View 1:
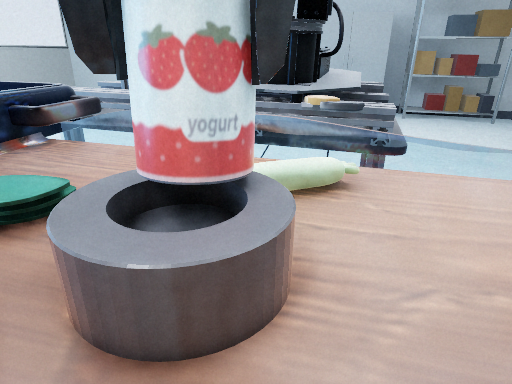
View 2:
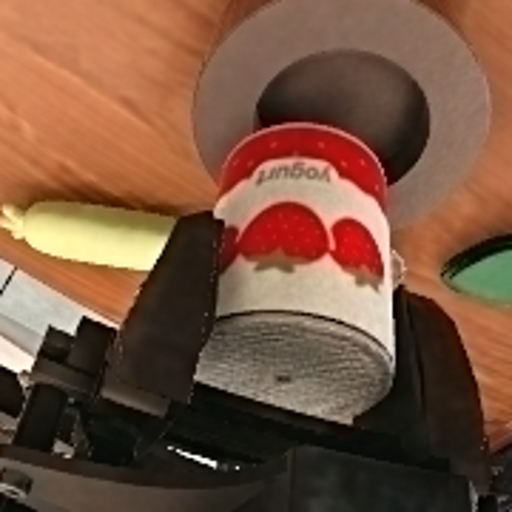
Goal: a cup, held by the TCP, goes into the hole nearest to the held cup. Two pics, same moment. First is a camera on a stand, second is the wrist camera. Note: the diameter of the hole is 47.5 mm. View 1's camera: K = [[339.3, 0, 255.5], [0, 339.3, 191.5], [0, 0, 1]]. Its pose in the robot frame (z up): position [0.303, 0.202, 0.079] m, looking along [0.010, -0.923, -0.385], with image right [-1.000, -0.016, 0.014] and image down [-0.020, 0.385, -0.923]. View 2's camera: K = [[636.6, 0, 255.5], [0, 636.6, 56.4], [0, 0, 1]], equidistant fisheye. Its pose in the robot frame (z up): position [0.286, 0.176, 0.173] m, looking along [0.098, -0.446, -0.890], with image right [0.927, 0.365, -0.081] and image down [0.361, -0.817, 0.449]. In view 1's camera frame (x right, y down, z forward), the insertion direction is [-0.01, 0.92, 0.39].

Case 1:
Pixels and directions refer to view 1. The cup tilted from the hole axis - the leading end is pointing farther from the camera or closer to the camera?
Closer
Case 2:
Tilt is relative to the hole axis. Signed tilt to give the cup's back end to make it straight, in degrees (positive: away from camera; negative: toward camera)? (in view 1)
-4.9°
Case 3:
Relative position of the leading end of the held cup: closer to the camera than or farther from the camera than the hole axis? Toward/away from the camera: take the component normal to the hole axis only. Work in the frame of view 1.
Farther
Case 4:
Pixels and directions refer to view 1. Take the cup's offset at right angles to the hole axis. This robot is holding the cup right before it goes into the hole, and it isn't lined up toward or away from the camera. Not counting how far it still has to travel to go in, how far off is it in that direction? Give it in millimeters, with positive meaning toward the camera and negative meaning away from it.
-17.0 mm
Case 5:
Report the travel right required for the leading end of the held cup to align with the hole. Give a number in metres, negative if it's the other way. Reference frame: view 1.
-0.0070
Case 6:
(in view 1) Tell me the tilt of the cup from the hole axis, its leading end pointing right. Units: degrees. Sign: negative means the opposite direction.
-1.4
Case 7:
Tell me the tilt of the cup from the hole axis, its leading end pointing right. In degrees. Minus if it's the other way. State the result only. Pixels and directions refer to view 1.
-1.4
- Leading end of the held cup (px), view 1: (197, 169)
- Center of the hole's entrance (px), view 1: (179, 198)
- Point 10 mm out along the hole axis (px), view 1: (177, 171)
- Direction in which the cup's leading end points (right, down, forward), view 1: [-0.02, 0.95, 0.30]
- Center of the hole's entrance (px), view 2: (342, 129)
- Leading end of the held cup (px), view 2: (303, 185)
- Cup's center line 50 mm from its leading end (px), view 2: (289, 338)
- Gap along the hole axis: 0.0045 m
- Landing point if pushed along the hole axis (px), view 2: (304, 175)
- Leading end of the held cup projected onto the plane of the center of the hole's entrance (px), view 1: (197, 180)
